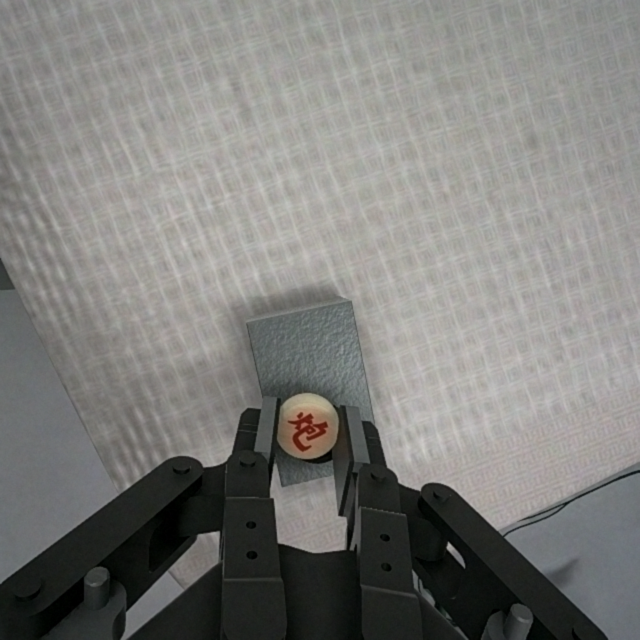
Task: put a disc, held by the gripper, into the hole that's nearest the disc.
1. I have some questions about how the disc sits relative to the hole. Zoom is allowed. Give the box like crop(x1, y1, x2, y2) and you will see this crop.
crop(180, 330, 380, 530)
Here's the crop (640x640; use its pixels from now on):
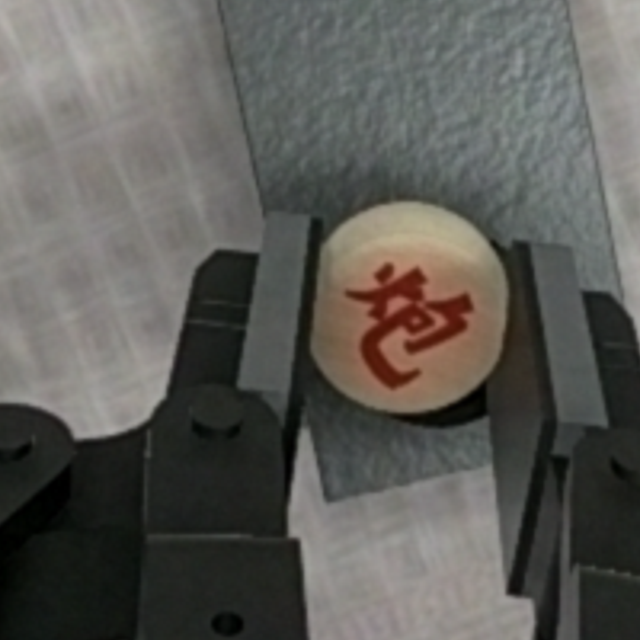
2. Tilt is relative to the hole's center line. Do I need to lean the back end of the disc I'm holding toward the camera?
Yes.
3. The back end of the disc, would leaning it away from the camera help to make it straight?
No
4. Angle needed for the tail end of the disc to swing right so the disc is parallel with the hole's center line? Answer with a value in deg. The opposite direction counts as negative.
7
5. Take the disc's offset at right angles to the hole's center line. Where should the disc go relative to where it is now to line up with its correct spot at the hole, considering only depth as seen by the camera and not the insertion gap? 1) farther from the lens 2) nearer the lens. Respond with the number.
1
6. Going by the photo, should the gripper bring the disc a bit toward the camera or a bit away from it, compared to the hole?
A bit away from the camera, 9.1 mm.
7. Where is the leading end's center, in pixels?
[405, 285]
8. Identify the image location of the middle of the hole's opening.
[442, 329]
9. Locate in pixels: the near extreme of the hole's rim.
[411, 234]
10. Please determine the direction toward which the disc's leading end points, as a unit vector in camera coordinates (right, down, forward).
[-0.04, -0.30, 0.95]
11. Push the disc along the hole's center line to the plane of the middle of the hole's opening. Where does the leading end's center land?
[401, 269]
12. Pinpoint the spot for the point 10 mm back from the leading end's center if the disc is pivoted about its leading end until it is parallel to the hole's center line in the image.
[413, 309]
